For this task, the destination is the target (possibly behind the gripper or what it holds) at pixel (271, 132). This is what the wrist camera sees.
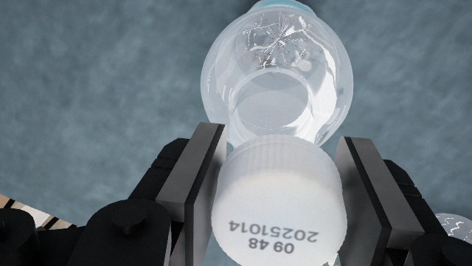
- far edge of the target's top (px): x=270, y=170
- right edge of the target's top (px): x=316, y=134
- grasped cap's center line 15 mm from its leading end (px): x=277, y=229
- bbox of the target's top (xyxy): [229, 91, 315, 169]
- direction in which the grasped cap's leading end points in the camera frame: [0.12, -0.44, 0.89]
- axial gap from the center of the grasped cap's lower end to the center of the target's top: 17 mm
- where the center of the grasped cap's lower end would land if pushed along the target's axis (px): x=278, y=155
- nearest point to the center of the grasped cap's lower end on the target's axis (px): x=269, y=162
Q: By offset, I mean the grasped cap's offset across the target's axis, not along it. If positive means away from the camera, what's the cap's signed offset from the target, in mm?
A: +7 mm
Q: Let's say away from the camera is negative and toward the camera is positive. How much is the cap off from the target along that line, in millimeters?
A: -7 mm
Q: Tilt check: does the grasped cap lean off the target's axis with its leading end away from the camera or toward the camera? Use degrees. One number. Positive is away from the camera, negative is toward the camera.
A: -2
